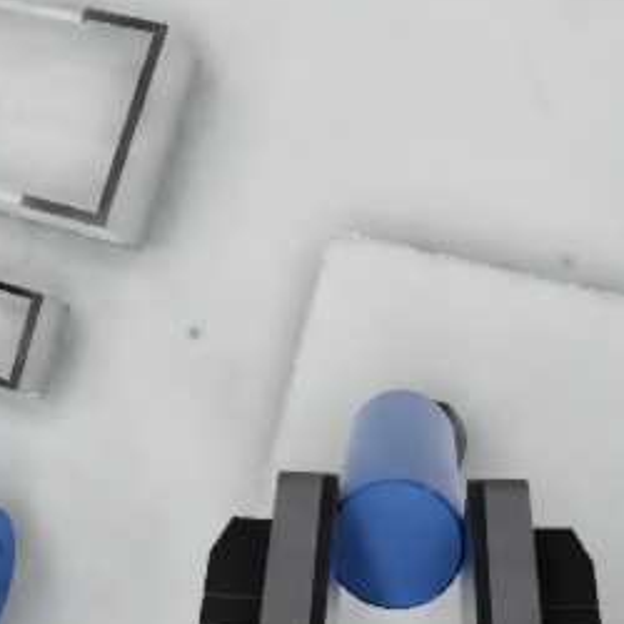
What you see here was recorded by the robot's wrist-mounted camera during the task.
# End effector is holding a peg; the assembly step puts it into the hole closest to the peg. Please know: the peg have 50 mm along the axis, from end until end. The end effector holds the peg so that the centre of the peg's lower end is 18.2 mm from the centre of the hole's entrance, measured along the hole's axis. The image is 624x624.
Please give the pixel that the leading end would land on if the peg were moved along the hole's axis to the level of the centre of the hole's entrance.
(417,444)

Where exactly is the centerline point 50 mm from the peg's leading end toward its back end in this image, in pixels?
(397,546)

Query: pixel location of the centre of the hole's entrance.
(415,443)

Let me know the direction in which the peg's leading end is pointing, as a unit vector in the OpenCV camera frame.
[-0.06, -0.01, 1.00]

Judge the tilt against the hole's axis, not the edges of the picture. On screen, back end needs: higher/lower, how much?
Higher, 16°

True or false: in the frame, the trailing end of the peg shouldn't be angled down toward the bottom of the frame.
True

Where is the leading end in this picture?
(401,440)

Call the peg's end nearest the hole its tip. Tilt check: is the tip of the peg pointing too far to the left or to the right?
left

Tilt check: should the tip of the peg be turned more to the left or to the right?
right

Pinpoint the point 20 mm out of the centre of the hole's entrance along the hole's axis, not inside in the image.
(398,438)
